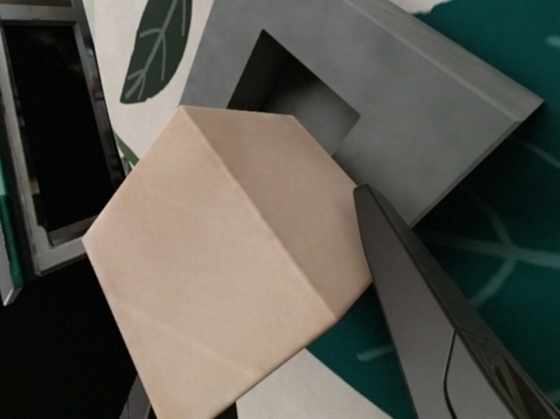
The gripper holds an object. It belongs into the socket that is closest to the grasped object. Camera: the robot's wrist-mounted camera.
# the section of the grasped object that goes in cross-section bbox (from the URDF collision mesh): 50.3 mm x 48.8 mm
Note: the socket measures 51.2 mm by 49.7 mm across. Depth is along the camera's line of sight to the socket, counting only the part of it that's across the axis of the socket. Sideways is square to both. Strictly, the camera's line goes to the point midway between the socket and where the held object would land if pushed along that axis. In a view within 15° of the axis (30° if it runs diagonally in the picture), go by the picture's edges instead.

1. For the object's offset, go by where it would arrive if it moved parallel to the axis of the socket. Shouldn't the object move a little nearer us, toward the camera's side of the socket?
No

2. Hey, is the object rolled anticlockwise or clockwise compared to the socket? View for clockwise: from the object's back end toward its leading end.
Clockwise

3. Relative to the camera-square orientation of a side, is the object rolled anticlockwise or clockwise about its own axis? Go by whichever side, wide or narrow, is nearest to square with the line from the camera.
Anticlockwise

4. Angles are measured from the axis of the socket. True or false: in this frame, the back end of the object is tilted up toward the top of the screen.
True

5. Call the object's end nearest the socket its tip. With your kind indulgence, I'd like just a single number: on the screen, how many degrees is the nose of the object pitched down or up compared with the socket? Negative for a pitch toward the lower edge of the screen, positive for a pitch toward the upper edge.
-6°

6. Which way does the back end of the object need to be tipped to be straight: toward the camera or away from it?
The back end needs to be tipped away from the camera.

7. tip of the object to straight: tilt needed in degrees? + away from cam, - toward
-15°

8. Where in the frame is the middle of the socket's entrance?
(277, 119)

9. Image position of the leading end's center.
(293, 221)

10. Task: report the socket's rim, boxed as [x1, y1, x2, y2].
[219, 26, 361, 211]

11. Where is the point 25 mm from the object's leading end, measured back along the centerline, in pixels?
(248, 241)

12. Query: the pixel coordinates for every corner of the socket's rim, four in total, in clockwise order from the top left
(261, 26), (361, 115), (293, 211), (219, 122)

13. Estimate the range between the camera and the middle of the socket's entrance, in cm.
13.5 cm

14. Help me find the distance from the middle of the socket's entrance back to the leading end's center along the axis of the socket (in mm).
15.4 mm

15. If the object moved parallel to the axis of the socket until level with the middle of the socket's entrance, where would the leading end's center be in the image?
(321, 204)
